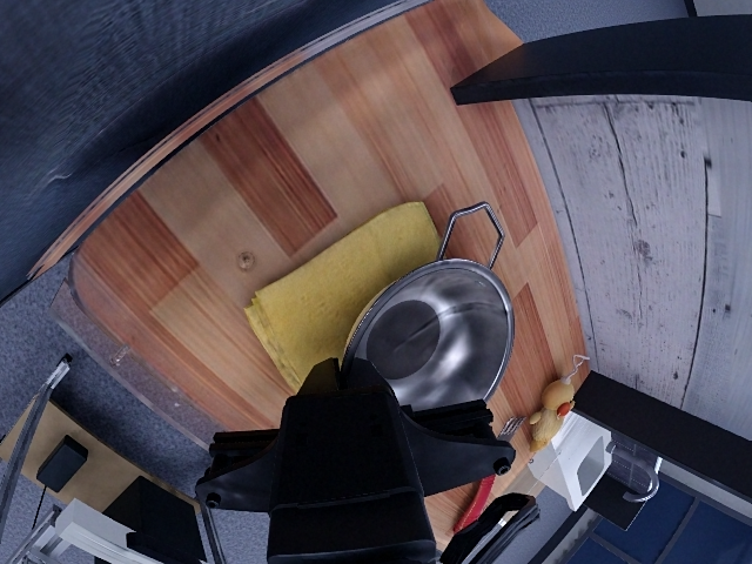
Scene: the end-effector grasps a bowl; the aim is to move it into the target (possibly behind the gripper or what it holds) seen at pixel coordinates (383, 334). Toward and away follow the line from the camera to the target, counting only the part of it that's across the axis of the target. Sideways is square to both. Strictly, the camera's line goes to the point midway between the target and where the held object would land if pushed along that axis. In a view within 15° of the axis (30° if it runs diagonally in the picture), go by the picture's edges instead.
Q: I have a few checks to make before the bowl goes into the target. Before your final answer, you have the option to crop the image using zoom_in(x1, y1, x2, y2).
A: zoom_in(190, 180, 540, 530)
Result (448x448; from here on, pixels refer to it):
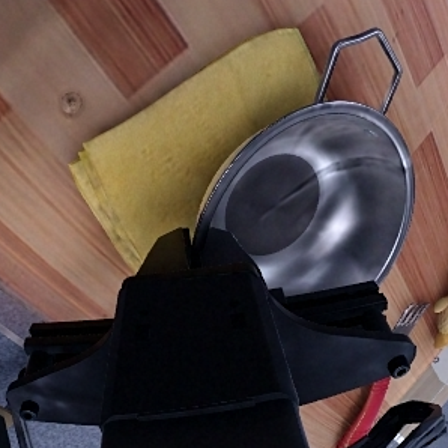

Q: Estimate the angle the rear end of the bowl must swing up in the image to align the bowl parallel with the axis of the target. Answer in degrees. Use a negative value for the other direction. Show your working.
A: Leading end at (273, 206)
30 mm back along its center line: (317, 239)
If it were straight, that would be at (321, 235)
The difference has a component of 5.0 px down in the image
At about 2.81 px/mm, that's 5.0 / 2.81 = 1.8 mm
Its rear end leans asin(1.8 / 30) = 3° that way, so its leading end points up in the image
Answer: 3

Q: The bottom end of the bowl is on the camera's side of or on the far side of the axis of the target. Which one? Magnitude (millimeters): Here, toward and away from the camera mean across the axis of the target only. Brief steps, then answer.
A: Leading end at (273, 206), target at (246, 198)
Gap along the axis ≈ 5.5 mm
Pushed straight in, it lands at (266, 201)
Its miss has a component of 17.9 px away from the camera
Scale that way ≈ 1.89 px/mm
Offset = 17.9 / 1.89 = 9.5 mm
Answer: far side, 9.5 mm

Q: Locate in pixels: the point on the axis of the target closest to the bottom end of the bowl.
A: (254, 203)

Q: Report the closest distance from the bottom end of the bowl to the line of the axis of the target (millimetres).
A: 10.0 mm
